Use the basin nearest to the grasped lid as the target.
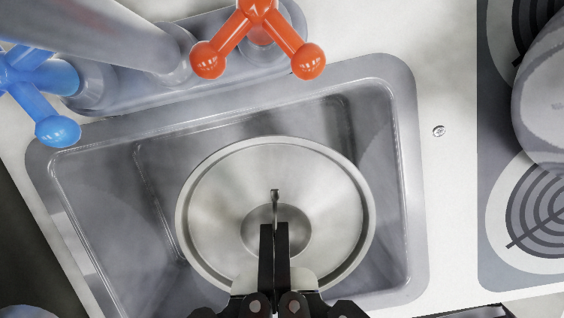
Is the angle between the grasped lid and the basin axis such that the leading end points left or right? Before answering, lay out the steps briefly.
Leading end at (276, 223)
10 mm back along its center line: (276, 233)
If it were straight, that would be at (275, 232)
The difference has a component of 0.7 px right
At about 1.65 px/mm, that's 0.7 / 1.65 = 0.4 mm
Its back end leans asin(0.4 / 10) = 2° that way, so its leading end points left
Answer: Left

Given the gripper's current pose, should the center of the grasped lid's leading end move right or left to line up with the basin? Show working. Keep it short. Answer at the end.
Leading end at (276, 223), basin at (241, 228)
Gap along the axis ≈ 11.0 mm
Pushed straight in, it lands at (276, 214)
Its miss has a component of 32.5 px right
Scale that way ≈ 1.42 px/mm
Offset = 32.5 / 1.42 = 22.9 mm
Answer: Left

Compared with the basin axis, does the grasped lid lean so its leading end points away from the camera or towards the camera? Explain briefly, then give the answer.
Leading end at (276, 223)
10 mm back along its center line: (276, 233)
If it were straight, that would be at (275, 232)
The difference has a component of 1.5 px away from the camera
At about 1.46 px/mm, that's 1.5 / 1.46 = 1.0 mm
Its back end leans asin(1.0 / 10) = 6° that way, so its leading end points towards the camera
Answer: Towards

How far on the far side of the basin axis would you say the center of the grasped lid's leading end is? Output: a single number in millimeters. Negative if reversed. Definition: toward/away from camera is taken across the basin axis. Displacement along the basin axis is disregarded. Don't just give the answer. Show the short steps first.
Leading end at (276, 223), basin at (241, 228)
Gap along the axis ≈ 11.0 mm
Pushed straight in, it lands at (276, 214)
Its miss has a component of 18.8 px towards the camera
Scale that way ≈ 1.27 px/mm
Offset = 18.8 / 1.27 = 14.8 mm
Answer: -14.8

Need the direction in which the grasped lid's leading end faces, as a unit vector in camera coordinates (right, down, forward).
[-0.02, -0.35, 0.94]

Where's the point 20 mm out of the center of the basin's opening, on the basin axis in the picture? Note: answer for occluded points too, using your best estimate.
(235, 246)

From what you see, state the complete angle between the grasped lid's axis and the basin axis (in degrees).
6
